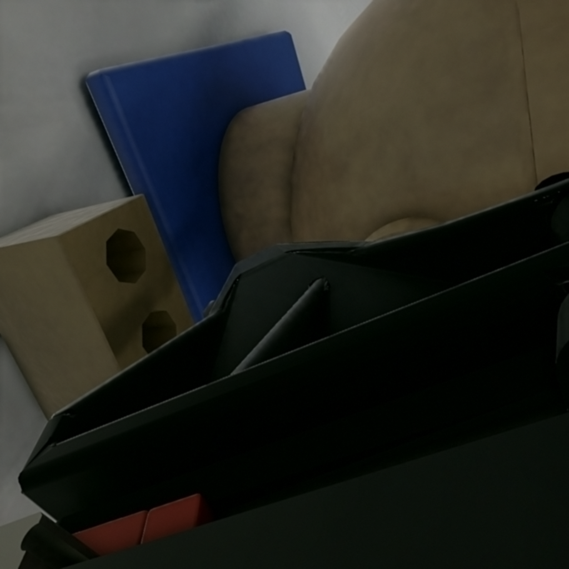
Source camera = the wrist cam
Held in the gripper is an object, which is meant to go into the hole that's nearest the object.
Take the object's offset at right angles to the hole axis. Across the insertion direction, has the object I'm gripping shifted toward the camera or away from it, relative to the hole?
It has shifted away from the camera.
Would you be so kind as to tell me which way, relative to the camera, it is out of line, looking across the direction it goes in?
Away from the camera
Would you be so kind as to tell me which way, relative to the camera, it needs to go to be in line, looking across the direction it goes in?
Toward the camera
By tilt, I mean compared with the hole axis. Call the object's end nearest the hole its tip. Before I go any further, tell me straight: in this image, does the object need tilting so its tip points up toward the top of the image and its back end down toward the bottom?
Yes
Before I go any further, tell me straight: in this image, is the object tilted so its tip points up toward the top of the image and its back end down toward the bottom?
No
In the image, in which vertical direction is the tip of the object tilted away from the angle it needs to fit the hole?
Down
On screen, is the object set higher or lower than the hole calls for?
higher
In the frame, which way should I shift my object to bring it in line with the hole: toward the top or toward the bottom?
bottom
